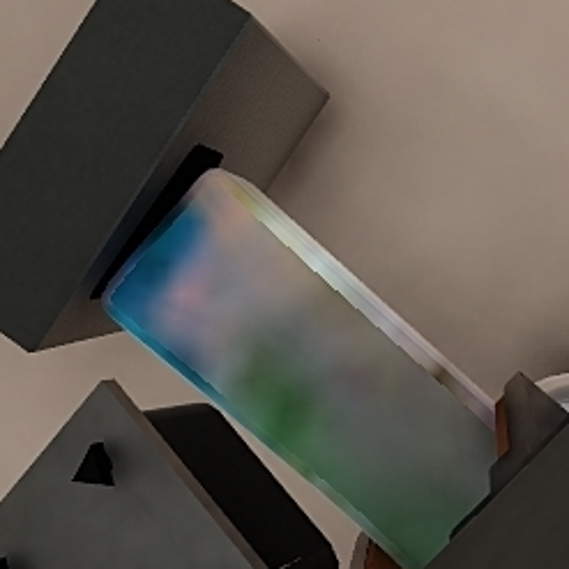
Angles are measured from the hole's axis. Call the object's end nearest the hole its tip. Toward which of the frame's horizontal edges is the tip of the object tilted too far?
Toward the top edge
